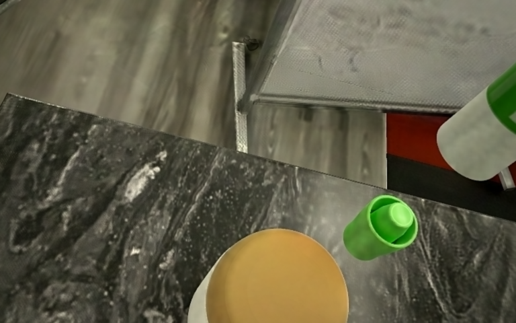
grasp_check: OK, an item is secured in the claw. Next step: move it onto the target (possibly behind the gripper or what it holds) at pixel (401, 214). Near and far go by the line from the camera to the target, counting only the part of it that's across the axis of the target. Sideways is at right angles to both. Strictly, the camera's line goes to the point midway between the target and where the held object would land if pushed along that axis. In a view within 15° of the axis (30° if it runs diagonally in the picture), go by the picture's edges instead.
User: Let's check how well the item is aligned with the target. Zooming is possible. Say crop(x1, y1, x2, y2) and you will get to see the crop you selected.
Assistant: crop(296, 60, 516, 280)
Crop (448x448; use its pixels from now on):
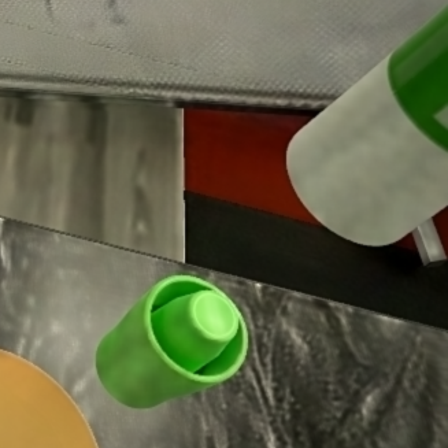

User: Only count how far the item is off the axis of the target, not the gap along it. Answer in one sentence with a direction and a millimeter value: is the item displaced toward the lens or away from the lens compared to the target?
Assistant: It is displaced 3.8 mm away from the lens.

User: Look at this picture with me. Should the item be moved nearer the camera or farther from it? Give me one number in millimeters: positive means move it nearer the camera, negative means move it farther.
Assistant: +3.8 mm

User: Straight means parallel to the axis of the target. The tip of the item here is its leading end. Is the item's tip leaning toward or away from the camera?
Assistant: It's leaning toward the camera.

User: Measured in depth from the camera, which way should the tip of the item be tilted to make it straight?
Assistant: Away from the camera

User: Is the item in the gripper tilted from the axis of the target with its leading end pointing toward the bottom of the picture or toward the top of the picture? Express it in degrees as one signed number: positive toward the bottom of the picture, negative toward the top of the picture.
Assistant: 2
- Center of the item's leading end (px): (345, 185)
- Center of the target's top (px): (214, 315)
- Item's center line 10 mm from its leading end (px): (401, 142)
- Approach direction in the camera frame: [-0.25, 0.45, 0.86]
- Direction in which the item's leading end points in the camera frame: [-0.28, 0.50, 0.82]
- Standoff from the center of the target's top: 32.6 mm
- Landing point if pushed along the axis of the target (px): (211, 280)
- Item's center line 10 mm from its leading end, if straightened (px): (401, 146)
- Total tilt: 4°
